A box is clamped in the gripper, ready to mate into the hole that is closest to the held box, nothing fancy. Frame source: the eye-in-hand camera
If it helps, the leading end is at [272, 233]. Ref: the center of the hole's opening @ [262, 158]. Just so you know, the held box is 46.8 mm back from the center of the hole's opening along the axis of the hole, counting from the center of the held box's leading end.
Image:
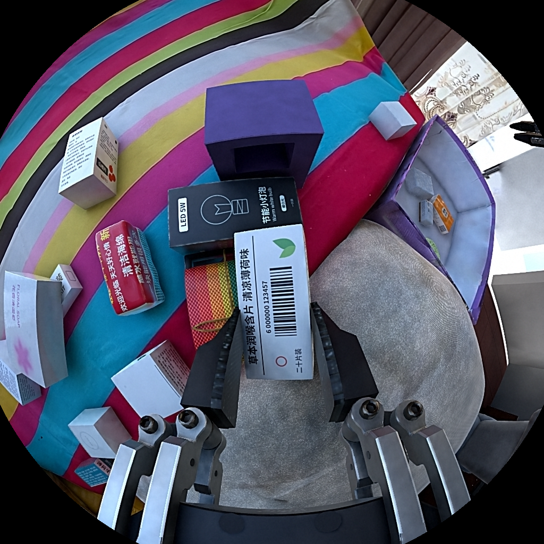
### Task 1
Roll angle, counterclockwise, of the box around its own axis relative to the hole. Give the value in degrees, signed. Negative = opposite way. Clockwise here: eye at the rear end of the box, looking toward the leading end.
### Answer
13.5
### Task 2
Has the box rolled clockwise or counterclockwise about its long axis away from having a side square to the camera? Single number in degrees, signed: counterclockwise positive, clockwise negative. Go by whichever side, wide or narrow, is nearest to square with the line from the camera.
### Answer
10.6
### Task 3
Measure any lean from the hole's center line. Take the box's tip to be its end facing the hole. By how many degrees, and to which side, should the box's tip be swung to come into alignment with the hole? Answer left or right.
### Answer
3.2 degrees, left
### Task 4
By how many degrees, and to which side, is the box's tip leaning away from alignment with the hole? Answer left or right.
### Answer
3.2 degrees, right
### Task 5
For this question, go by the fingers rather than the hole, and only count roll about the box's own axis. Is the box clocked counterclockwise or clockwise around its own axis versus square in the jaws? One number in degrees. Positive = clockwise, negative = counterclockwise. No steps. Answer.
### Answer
-9.2
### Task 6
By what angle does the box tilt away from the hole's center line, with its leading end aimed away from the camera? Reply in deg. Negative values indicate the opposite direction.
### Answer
1.0
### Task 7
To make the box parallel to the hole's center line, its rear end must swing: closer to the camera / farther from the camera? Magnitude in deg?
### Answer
1.0 deg farther
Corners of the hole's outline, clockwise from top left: [229, 148], [295, 142], [289, 167], [235, 173]
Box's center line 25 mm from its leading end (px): [276, 281]
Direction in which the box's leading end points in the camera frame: [-0.08, -0.99, 0.06]
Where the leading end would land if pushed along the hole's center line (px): [261, 159]
